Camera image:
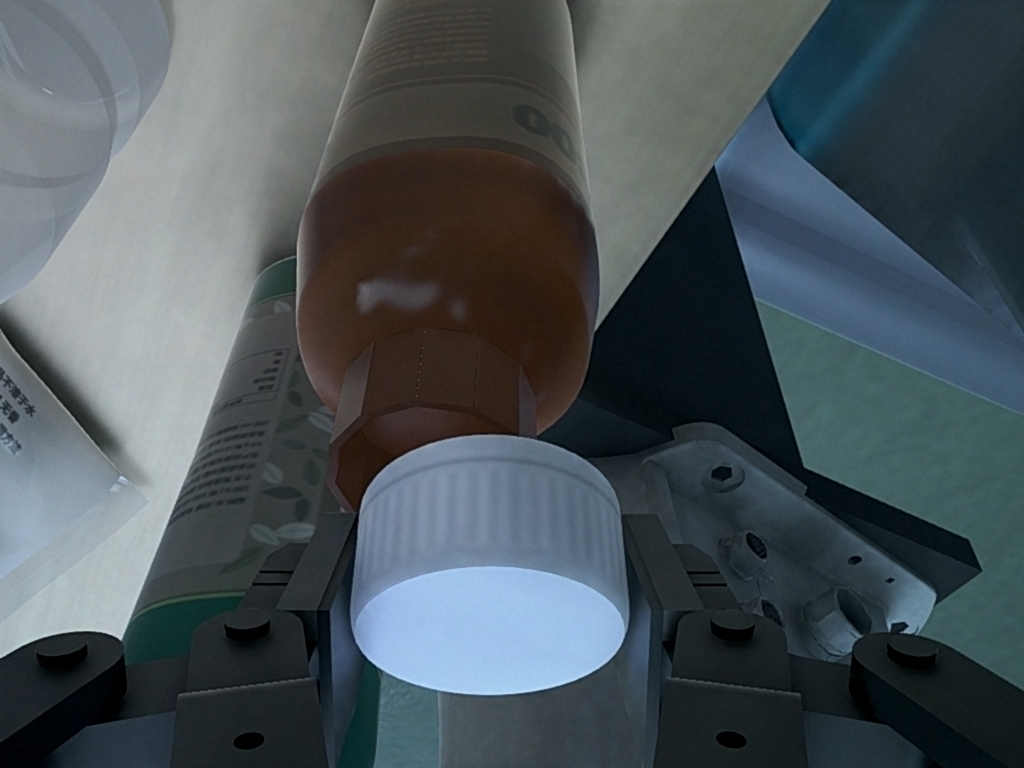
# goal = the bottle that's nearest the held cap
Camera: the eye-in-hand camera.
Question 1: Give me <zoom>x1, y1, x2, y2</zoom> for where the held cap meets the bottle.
<zoom>180, 218, 730, 768</zoom>
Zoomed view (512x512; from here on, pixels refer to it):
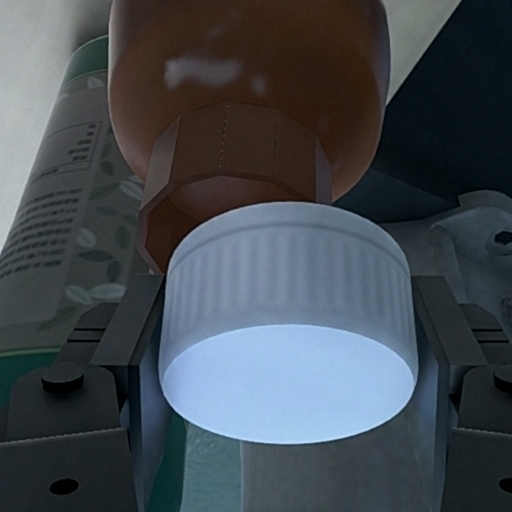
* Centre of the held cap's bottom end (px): (289, 272)
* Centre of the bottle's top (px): (233, 242)
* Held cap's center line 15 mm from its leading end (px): (288, 354)
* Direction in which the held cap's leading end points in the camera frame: [-0.01, -0.75, 0.67]
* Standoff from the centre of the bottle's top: 6.9 mm
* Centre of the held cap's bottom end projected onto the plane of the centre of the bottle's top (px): (290, 241)
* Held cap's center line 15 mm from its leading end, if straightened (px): (286, 347)
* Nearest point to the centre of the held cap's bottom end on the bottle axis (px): (230, 273)
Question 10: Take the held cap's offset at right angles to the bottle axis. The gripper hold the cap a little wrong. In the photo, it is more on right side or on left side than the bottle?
Right side
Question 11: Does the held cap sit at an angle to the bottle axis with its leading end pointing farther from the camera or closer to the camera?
Closer
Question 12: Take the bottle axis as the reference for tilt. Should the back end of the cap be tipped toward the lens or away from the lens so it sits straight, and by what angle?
Toward the lens, 7°
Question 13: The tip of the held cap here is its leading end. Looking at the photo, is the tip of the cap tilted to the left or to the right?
To the left.
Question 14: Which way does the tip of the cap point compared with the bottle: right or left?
Left
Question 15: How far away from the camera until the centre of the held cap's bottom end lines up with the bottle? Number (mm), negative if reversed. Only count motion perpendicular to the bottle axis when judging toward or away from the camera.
1.1
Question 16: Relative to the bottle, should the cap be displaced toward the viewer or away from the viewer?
Away from the viewer
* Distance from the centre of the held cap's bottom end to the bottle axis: 9.5 mm
